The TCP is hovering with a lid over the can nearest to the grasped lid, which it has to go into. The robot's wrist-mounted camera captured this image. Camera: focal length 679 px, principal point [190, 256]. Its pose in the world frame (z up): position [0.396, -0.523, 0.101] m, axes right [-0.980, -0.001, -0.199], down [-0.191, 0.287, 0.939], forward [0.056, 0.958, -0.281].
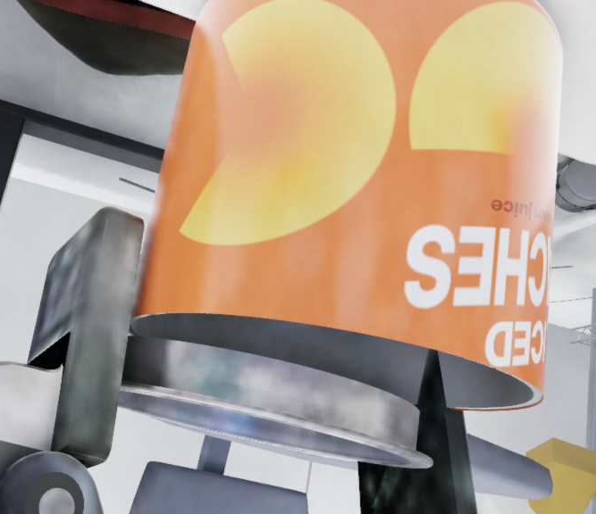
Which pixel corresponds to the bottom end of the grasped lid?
[244, 381]
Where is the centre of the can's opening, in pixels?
[319, 365]
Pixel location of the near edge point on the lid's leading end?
[239, 351]
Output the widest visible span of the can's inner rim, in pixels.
406 px
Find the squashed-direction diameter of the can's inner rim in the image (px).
68 px
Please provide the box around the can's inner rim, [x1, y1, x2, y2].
[132, 310, 533, 406]
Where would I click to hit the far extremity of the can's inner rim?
[307, 388]
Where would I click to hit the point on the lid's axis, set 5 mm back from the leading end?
[239, 409]
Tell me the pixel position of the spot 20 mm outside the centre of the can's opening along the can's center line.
[300, 494]
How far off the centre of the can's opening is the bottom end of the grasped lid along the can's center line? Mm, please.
3.2 mm
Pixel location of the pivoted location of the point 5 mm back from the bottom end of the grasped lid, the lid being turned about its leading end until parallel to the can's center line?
[239, 409]
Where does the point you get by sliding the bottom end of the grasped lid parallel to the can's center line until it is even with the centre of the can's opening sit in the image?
[247, 364]
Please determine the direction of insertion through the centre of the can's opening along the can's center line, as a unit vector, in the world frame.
[0.00, 0.00, -1.00]
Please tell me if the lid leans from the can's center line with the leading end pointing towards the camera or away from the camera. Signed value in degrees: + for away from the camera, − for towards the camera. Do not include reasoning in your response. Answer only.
1
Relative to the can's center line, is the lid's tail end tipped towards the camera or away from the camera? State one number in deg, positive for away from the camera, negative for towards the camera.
-1
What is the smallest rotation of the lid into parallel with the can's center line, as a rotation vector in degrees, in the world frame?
[0, -1, 0]
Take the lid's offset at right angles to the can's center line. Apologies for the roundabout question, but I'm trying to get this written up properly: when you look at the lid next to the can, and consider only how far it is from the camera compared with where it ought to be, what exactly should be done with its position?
Move it closer to the camera
